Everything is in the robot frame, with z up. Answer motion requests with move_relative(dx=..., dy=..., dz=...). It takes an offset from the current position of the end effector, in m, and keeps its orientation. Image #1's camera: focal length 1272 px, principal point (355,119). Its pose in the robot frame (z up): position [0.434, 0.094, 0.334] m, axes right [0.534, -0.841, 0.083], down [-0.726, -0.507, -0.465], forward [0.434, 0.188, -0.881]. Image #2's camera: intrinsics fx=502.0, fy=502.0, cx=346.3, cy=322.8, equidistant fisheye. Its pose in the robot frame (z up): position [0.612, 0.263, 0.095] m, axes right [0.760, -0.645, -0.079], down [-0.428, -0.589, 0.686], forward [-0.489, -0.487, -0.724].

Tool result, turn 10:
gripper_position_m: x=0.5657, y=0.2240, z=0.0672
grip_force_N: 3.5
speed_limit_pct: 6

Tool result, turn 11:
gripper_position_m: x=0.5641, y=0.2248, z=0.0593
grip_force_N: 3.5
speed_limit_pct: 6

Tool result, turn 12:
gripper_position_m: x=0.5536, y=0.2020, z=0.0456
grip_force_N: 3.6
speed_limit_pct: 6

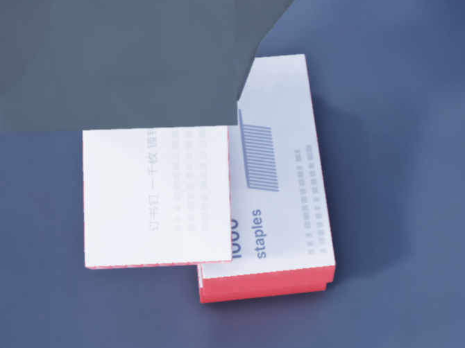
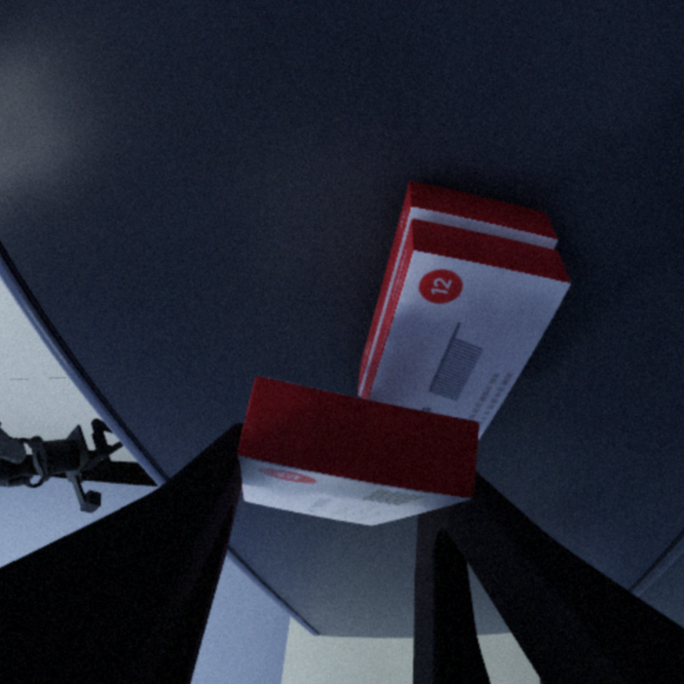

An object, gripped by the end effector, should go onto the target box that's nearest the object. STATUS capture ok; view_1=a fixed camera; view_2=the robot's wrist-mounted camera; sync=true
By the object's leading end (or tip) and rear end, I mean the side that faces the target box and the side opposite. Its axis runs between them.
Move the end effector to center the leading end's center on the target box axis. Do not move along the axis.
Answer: move_relative(dx=0.0186, dy=-0.0184, dz=0.0000)
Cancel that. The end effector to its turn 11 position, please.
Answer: move_relative(dx=0.0105, dy=0.0228, dz=0.0137)
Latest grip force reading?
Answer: 3.6 N
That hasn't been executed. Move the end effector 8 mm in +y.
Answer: move_relative(dx=0.0000, dy=0.0080, dz=0.0000)
